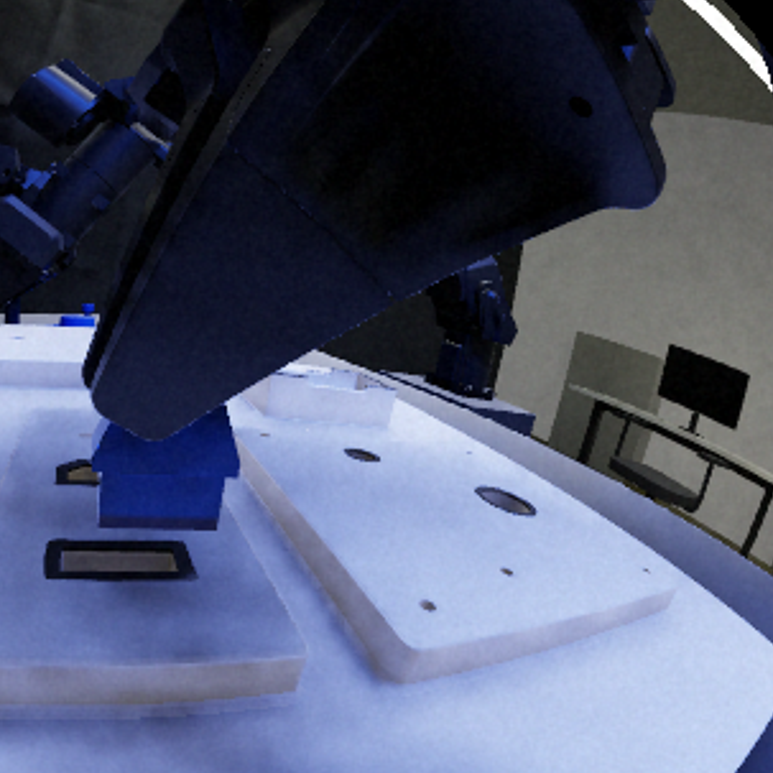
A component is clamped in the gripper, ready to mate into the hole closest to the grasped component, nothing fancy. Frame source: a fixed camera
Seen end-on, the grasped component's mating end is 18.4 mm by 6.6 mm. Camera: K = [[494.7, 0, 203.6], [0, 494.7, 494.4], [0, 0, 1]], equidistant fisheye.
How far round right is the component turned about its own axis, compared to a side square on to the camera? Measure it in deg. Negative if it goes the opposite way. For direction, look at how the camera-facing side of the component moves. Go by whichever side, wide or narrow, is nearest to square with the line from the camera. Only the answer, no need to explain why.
10
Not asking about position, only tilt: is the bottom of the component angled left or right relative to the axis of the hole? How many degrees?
1° left
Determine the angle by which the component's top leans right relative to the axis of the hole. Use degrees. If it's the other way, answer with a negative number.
1
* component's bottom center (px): (156, 519)
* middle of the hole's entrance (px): (118, 559)
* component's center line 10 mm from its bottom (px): (162, 459)
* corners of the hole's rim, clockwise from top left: (60, 546), (172, 547), (179, 571), (59, 570)
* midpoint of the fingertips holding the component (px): (120, 416)
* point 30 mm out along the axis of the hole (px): (131, 378)
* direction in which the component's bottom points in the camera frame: [-0.14, 0.91, 0.40]
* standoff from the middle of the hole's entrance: 8 mm
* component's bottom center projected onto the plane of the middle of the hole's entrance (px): (151, 563)
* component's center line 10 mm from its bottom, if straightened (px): (161, 460)
